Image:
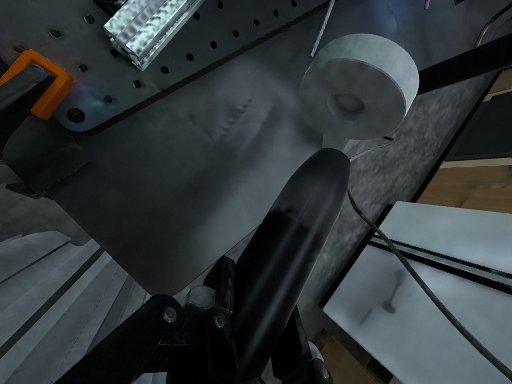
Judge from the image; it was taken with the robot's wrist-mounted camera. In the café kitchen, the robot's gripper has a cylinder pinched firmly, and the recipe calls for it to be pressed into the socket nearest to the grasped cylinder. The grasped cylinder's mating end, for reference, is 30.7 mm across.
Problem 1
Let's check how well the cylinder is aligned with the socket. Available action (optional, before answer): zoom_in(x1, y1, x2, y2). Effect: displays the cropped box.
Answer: zoom_in(220, 20, 490, 290)
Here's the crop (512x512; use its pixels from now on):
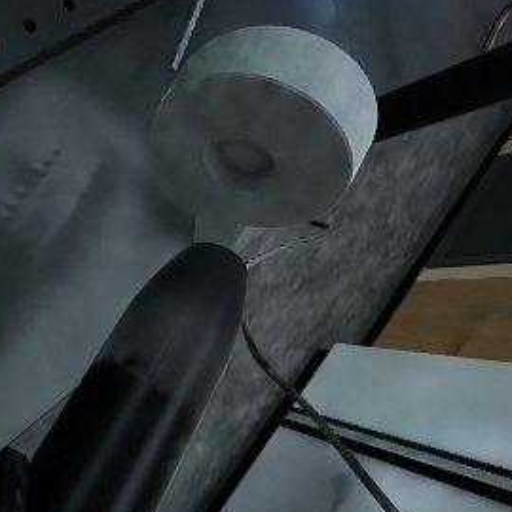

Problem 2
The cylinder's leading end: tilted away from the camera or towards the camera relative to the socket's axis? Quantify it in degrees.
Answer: 10 deg away

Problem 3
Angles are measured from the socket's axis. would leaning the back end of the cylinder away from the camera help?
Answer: yes

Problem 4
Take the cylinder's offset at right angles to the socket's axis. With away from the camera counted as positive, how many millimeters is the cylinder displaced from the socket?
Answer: -11.1 mm

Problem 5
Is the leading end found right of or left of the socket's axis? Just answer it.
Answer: right

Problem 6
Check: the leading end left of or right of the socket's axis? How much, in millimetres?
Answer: 11.4 mm right
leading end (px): [214, 263]
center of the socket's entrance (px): [237, 165]
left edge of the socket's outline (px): [204, 150]
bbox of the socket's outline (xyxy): [203, 136, 275, 190]
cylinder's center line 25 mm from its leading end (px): [186, 314]
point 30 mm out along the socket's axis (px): [205, 220]
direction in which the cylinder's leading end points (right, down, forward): [0.53, -0.78, 0.33]
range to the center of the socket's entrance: 19.7 cm
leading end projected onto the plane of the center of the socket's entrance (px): [273, 159]
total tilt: 10 deg
